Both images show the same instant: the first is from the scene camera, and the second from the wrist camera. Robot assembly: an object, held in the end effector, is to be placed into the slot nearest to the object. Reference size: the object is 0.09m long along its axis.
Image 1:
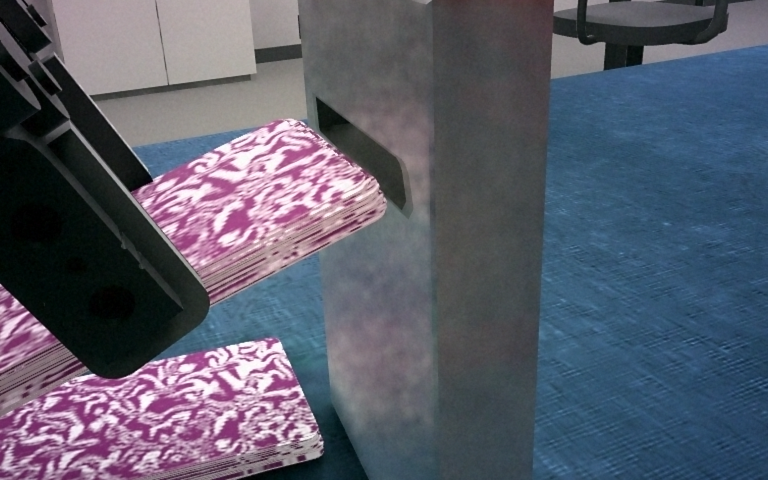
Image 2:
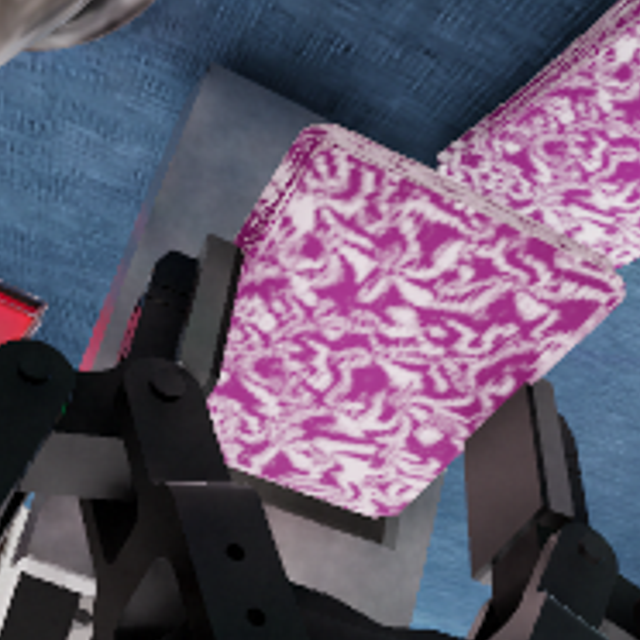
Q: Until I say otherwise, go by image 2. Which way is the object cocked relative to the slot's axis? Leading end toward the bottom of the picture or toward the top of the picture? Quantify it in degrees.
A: down, 15°
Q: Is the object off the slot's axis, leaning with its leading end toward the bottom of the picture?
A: yes
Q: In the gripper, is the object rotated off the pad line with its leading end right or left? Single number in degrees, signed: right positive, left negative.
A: -1
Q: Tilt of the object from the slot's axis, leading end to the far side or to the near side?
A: near side
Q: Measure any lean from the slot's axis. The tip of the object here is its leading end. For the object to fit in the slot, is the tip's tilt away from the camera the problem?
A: No
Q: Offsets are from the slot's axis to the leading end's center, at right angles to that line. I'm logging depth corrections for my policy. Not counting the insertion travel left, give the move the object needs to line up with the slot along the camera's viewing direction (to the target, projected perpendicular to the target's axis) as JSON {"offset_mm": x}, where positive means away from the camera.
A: {"offset_mm": 1.4}
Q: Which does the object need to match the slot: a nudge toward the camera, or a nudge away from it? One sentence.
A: It needs a nudge away from the camera.
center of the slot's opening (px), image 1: [353, 143]
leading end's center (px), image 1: [339, 155]
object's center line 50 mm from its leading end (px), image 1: [119, 264]
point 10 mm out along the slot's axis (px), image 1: [309, 150]
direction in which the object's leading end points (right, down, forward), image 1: [0.87, -0.46, 0.20]
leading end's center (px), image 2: [260, 469]
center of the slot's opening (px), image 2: [264, 481]
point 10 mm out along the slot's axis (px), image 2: [282, 473]
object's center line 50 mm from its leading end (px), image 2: [367, 340]
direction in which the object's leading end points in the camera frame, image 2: [-0.44, 0.55, 0.71]
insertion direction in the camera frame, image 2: [-0.44, 0.27, 0.86]
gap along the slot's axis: 4.2 mm
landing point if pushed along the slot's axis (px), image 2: [253, 472]
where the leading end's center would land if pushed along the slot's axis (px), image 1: [358, 152]
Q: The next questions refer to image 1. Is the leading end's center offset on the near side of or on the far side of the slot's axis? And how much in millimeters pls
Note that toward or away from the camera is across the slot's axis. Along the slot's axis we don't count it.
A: near side, 2.5 mm
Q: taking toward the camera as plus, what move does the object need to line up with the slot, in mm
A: -2.5 mm
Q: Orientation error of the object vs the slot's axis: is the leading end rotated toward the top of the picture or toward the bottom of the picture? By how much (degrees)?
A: up, 18°
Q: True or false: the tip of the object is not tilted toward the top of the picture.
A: False
